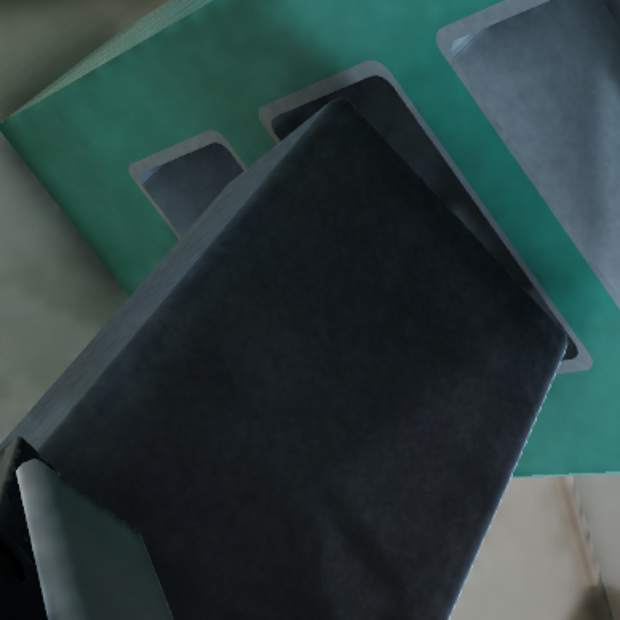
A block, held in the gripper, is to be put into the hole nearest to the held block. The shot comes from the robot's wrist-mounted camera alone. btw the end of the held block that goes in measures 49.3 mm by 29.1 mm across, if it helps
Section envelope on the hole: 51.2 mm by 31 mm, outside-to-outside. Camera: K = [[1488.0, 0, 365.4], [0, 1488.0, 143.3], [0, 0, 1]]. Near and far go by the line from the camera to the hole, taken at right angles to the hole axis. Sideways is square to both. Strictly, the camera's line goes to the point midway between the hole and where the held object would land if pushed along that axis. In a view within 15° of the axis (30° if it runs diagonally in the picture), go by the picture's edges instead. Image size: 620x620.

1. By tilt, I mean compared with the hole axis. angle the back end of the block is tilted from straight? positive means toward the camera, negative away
+17°
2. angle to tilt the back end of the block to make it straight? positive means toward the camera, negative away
-17°
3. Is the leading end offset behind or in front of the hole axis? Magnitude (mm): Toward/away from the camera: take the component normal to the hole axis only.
0 mm
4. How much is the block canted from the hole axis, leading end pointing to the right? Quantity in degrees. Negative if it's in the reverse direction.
-7
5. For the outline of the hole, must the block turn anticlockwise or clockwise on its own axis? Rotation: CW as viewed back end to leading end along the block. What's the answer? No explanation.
clockwise
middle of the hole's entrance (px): (419, 235)
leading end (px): (398, 257)
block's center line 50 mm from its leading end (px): (250, 486)
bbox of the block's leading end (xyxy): [228, 87, 577, 409]
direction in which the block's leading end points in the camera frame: [0.37, -0.49, 0.79]
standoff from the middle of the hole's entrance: 5 mm
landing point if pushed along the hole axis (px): (418, 235)
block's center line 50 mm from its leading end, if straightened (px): (172, 497)
